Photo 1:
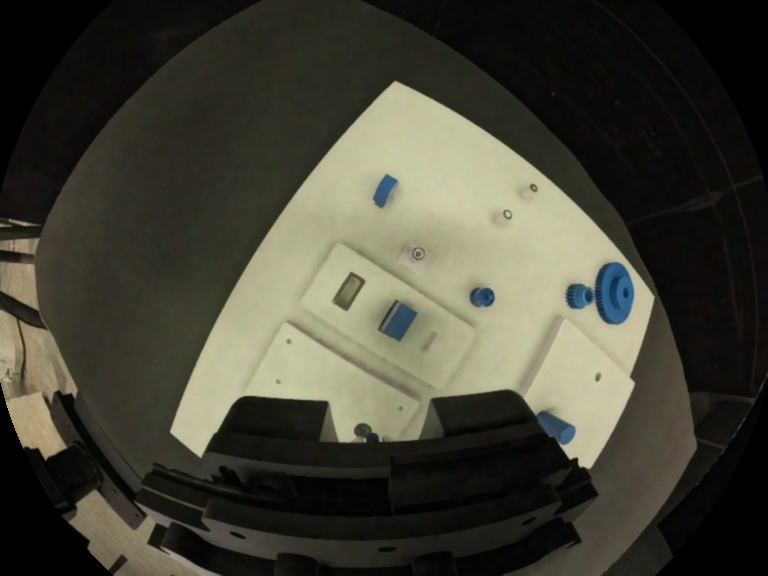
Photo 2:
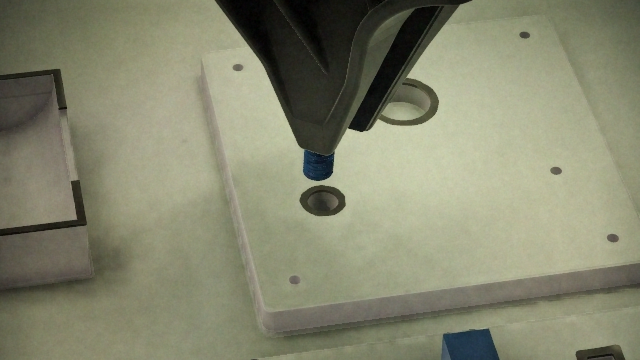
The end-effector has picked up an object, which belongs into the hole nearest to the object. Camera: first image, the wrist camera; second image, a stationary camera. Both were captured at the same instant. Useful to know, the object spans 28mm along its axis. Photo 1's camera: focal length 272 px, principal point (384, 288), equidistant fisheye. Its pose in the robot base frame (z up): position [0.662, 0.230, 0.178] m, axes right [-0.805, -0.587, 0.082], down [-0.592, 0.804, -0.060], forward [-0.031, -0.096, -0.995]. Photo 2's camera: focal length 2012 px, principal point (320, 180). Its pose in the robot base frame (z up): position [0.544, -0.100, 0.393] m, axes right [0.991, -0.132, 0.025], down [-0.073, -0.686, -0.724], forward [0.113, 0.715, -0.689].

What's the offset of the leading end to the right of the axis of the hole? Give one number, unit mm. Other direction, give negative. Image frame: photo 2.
-1.7

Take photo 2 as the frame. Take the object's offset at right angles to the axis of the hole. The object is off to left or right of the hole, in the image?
Left

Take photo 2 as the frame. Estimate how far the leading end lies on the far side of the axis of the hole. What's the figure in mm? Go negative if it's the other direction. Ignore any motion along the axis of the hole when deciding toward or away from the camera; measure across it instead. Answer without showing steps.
-6.9

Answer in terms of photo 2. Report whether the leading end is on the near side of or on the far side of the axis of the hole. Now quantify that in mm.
6.9 mm to the near side

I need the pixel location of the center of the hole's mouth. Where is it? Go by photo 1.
(362, 431)

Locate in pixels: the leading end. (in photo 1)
(372, 437)

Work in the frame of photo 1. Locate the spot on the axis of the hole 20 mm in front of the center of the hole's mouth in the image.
(363, 444)

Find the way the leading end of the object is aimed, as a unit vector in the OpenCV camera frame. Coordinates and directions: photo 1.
[-0.07, 0.08, 0.99]

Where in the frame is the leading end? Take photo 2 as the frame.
(317, 171)

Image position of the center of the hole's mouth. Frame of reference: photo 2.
(323, 200)

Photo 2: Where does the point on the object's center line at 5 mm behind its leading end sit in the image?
(318, 158)

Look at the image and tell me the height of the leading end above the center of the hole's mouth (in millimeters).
17.7

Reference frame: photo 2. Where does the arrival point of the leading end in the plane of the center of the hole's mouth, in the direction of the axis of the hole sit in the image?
(316, 217)

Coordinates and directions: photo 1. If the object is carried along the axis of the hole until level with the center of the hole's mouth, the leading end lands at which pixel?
(371, 426)

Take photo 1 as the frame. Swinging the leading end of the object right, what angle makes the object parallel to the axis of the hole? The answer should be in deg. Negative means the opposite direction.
-1
